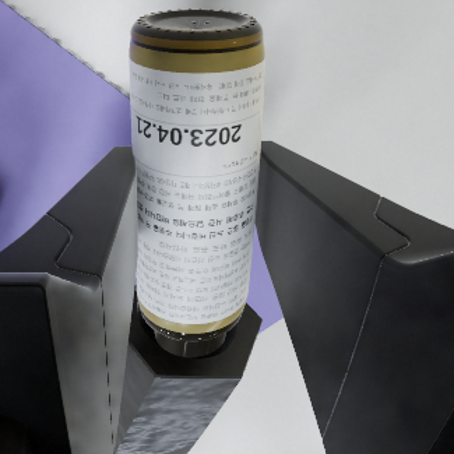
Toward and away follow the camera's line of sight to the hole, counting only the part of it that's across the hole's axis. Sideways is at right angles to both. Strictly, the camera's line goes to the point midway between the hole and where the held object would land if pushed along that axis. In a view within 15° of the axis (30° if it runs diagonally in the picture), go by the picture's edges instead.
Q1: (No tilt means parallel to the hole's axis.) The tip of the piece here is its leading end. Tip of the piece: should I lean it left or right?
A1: Left.
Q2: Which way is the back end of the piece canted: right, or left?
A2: It's canted left.
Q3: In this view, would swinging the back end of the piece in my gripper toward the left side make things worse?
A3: Yes
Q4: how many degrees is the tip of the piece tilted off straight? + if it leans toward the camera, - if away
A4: +2°
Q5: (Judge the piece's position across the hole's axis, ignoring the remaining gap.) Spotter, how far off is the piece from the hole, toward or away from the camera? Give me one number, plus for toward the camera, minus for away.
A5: +9.1 mm
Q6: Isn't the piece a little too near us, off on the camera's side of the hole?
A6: Yes
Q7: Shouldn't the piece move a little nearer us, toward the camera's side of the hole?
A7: No
